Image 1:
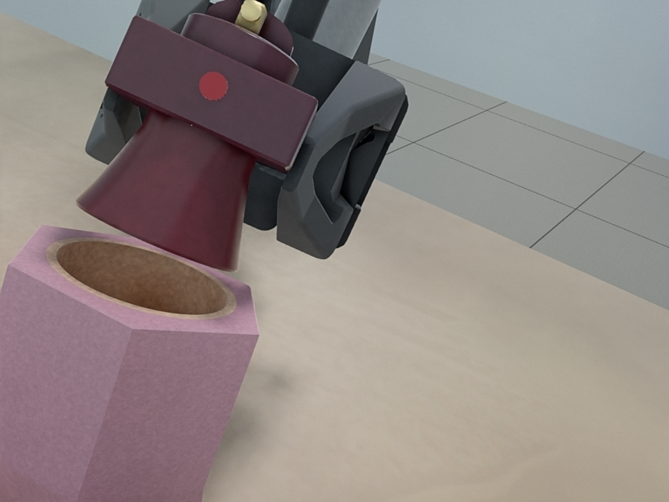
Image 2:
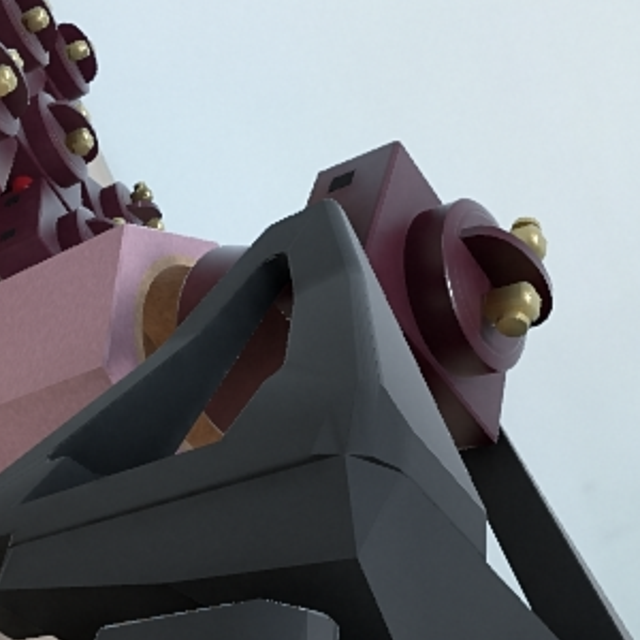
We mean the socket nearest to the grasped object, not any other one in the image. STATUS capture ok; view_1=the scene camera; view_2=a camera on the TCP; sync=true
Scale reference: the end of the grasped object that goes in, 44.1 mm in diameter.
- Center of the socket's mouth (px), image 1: (145, 275)
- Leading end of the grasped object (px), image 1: (158, 237)
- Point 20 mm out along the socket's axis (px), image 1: (168, 204)
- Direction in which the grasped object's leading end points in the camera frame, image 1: [-0.41, 0.91, 0.03]
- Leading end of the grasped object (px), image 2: (251, 346)
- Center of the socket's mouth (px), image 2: (209, 362)
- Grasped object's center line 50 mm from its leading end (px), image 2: (465, 289)
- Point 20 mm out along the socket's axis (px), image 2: (287, 334)
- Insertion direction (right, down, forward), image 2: [-0.84, 0.29, 0.46]
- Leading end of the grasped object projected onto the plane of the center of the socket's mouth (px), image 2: (209, 361)
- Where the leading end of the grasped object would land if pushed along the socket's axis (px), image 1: (145, 276)
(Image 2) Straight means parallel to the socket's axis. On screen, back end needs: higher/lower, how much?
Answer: Higher, 3°
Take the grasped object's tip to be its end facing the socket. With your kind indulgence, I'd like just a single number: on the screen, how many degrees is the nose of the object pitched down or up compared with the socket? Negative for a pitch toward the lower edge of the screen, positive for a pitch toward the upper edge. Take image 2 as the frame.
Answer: +3°
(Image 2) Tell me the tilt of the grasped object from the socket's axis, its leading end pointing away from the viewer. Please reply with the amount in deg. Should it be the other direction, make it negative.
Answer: 11
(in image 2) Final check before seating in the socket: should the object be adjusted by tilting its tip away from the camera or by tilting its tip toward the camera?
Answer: It should be adjusted by tilting its tip 11° toward the camera.
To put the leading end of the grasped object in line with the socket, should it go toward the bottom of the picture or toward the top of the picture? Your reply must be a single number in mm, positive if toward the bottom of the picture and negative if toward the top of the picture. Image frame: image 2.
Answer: 0
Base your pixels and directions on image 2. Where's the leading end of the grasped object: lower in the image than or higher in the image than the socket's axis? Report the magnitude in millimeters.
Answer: 0 mm
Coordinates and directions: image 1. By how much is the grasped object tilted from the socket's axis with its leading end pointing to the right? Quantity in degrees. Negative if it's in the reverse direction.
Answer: -6
